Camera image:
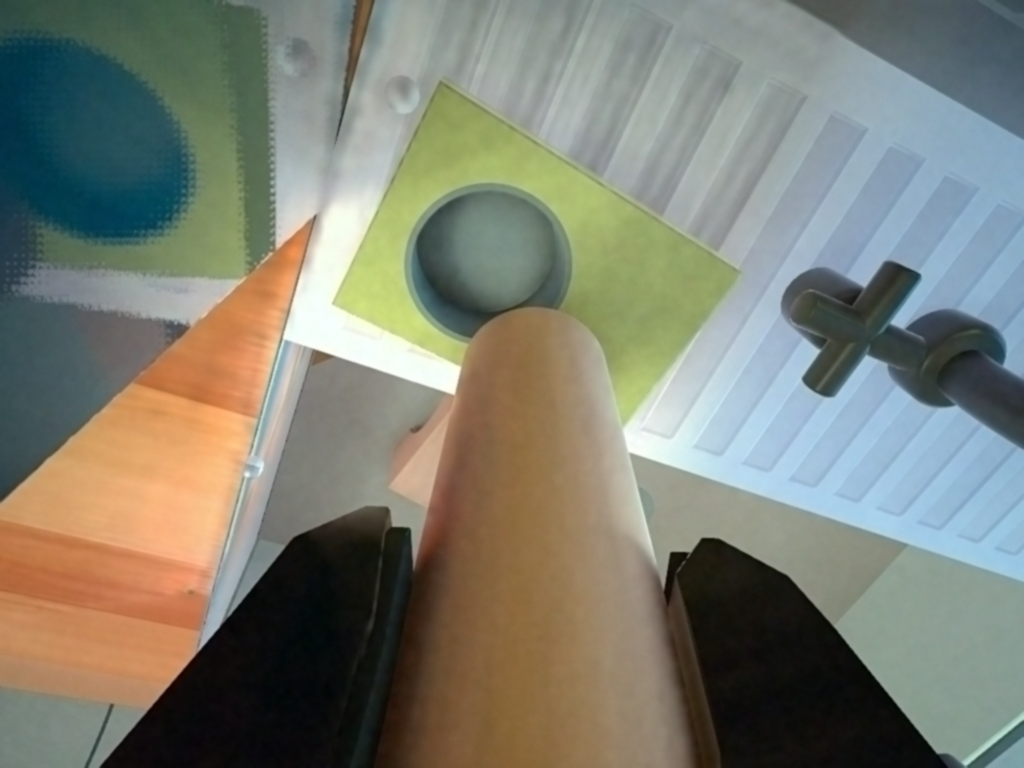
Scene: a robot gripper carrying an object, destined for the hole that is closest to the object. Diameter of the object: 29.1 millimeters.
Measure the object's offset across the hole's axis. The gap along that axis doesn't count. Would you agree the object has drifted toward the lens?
No
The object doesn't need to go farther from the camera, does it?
No, it doesn't.
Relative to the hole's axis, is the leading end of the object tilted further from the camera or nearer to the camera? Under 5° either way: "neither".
neither
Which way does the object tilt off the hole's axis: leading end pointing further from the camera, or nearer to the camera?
Further
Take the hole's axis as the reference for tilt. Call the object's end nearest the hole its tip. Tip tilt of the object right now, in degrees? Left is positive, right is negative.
-5.5°
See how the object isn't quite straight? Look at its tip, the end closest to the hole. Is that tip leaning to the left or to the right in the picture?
Right
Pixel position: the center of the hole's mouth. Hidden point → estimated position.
(489, 269)
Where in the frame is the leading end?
(533, 375)
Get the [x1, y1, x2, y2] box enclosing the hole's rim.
[411, 190, 565, 339]
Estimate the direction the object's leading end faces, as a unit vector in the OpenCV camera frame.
[0.03, -0.46, 0.89]
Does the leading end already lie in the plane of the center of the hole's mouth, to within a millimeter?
No
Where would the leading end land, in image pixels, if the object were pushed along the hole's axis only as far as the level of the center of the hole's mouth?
(525, 340)
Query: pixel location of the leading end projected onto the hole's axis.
(492, 298)
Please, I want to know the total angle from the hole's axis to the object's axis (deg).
5.9
